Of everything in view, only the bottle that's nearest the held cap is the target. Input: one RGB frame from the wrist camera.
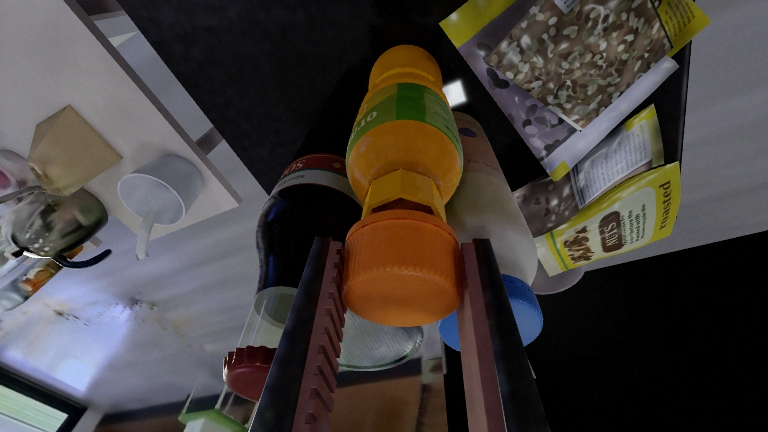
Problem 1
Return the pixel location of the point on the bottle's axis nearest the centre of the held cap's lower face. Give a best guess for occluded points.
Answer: [402, 247]
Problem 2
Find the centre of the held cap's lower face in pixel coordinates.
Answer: [401, 247]
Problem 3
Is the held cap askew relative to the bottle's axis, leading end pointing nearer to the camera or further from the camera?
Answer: nearer
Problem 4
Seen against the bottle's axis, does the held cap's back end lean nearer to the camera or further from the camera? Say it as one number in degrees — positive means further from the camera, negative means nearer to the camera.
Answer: 10
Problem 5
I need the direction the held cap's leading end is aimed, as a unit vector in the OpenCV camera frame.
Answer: [0.05, -0.74, 0.67]
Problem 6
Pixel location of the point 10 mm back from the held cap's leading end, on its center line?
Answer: [400, 278]
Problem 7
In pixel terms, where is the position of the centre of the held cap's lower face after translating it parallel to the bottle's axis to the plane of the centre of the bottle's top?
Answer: [401, 230]
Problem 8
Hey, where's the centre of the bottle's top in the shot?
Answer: [402, 229]
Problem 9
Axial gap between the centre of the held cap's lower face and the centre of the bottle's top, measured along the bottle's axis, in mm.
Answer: 7.9 mm
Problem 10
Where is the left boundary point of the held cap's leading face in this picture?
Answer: [345, 246]
